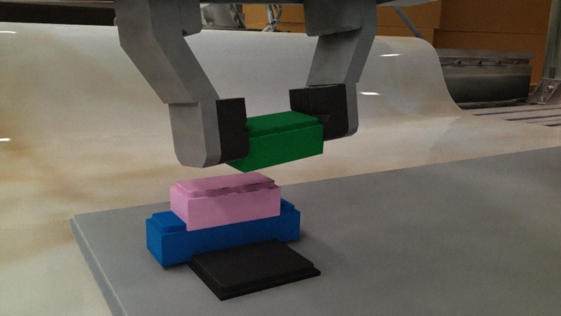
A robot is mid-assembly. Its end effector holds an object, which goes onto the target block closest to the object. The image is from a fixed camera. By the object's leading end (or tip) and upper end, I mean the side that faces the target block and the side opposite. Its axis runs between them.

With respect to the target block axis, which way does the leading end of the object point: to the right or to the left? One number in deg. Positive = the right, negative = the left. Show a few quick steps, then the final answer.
Leading end at (270, 155)
10 mm back along its center line: (271, 125)
If it were straight, that would be at (270, 124)
The difference has a component of 0.3 px to the right
At about 3.2 px/mm, that's 0.3 / 3.2 = 0.1 mm
Its upper end leans asin(0.1 / 10) = 1° that way, so its leading end points to the left
Answer: -1
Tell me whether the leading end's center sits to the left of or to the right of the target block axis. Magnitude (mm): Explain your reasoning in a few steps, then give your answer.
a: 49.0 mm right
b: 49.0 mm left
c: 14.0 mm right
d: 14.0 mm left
Leading end at (270, 155), target block at (225, 180)
Gap along the axis ≈ 8.6 mm
Pushed straight on, it lands at (269, 181)
Its miss has a component of 43.6 px to the right
Scale that way ≈ 3.12 px/mm
Offset = 43.6 / 3.12 = 14.0 mm
Answer: c
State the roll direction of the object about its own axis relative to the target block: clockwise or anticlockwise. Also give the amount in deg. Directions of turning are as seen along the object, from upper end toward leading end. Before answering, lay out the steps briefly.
Across its leading end, its midline runs from (228, 165) to (306, 147)
Matched to the target block, that would run from (223, 162) to (311, 149)
So it's rolled about 10° anticlockwise
Answer: Anticlockwise, 10°
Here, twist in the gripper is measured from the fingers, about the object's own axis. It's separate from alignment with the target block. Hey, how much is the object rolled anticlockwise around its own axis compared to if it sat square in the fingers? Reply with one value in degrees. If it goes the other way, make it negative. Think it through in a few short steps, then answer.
Across its leading end, its midline runs from (228, 165) to (306, 147)
Square in the fingers, that would run from (227, 164) to (307, 147)
So it's rolled about 1° anticlockwise
Answer: 1
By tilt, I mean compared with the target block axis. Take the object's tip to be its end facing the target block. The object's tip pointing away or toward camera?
away
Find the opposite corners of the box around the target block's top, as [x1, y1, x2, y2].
[173, 171, 276, 192]
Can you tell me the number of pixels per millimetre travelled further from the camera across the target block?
0.8
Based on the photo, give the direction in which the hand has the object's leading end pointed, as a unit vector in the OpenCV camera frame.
[-0.04, 0.95, 0.32]
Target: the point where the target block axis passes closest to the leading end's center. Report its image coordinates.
(225, 154)
